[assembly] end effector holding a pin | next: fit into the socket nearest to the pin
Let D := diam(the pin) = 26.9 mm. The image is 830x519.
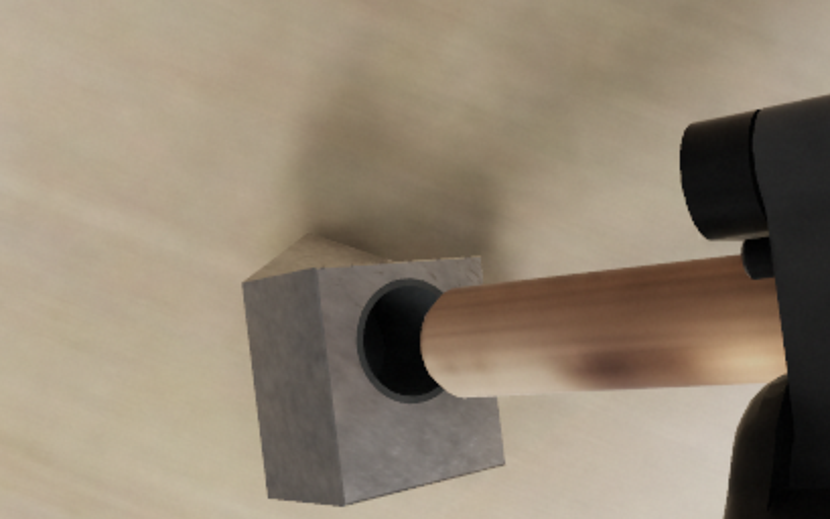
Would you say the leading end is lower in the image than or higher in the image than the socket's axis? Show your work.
Leading end at (451, 343), socket at (412, 340)
Gap along the axis ≈ 17.3 mm
Pushed straight in, it lands at (411, 347)
Its miss has a component of 6.1 px toward the bottom of the picture
Scale that way ≈ 3.87 px/mm
Offset = 6.1 / 3.87 = 1.6 mm
Answer: Lower
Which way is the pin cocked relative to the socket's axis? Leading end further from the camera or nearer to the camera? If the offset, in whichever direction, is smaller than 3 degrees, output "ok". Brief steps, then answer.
Leading end at (451, 343)
50 mm back along its center line: (624, 329)
If it were straight, that would be at (589, 330)
The difference has a component of 40.3 px further from the camera
At about 3.32 px/mm, that's 40.3 / 3.32 = 12.1 mm
Its rear end leans asin(12.1 / 50) = 14° that way, so its leading end points nearer to the camera
Answer: Nearer
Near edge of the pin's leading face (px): (417, 346)
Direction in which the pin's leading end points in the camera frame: [-0.86, 0.09, 0.51]
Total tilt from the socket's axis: 14 degrees
